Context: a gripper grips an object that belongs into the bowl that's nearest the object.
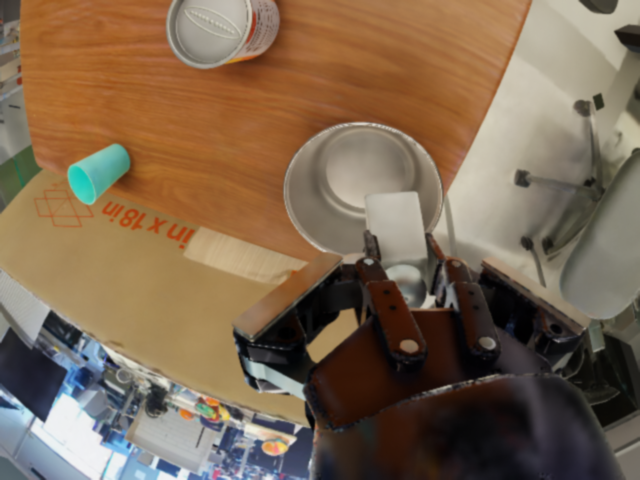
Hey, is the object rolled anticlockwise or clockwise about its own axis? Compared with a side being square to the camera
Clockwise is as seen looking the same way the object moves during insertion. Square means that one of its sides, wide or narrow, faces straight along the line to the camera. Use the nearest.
Clockwise

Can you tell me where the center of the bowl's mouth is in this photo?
(362,202)

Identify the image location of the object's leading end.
(391,213)

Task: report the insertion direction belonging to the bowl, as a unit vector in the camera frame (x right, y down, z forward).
[0.19, -0.61, 0.77]

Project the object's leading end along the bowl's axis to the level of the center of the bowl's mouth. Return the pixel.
(390,204)

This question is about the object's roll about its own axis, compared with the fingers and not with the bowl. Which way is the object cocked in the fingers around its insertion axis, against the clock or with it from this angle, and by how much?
Against the clock, 8°

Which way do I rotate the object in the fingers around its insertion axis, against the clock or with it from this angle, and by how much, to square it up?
With the clock, 8°

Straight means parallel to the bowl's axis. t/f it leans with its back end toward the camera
false

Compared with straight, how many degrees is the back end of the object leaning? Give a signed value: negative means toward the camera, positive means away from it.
+6°

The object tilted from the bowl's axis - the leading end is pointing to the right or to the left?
Left

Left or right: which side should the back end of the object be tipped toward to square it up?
Left

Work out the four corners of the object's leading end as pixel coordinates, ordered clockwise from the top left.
(363,193), (417,190), (415,230), (367,233)

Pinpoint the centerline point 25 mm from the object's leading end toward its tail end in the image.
(395,237)
